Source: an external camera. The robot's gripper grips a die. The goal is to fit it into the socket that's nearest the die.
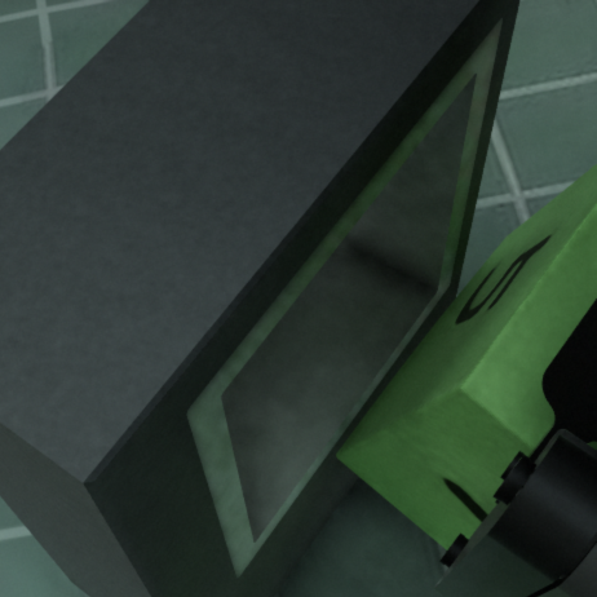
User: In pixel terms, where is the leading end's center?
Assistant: [485, 291]
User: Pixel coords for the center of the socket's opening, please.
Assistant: [354, 331]
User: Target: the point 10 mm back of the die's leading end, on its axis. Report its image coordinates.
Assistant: [525, 323]
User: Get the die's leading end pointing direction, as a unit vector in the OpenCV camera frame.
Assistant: [-0.76, -0.64, 0.10]
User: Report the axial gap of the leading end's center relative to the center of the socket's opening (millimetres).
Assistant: 15 mm
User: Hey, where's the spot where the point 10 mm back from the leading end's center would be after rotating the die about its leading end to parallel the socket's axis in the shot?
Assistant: [531, 315]
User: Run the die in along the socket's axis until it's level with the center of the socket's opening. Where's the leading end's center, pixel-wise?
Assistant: [420, 257]
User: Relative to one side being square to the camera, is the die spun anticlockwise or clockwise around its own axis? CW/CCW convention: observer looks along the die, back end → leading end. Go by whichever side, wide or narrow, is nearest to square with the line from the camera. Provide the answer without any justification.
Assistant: Clockwise
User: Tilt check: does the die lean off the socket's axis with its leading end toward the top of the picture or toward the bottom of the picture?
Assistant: Up
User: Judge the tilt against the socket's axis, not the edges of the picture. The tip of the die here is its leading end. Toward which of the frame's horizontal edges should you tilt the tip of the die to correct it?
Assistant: Toward the bottom edge
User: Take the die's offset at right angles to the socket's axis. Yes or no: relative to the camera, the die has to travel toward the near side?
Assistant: Yes
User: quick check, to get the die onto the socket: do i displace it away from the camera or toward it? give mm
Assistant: toward the camera, 17 mm
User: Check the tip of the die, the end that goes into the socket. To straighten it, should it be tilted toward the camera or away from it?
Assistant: Away from it
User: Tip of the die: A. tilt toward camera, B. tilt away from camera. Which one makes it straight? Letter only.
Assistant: B
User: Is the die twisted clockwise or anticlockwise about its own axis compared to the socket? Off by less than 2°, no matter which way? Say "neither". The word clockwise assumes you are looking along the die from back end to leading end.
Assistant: neither
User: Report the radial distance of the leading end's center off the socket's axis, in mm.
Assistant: 25 mm
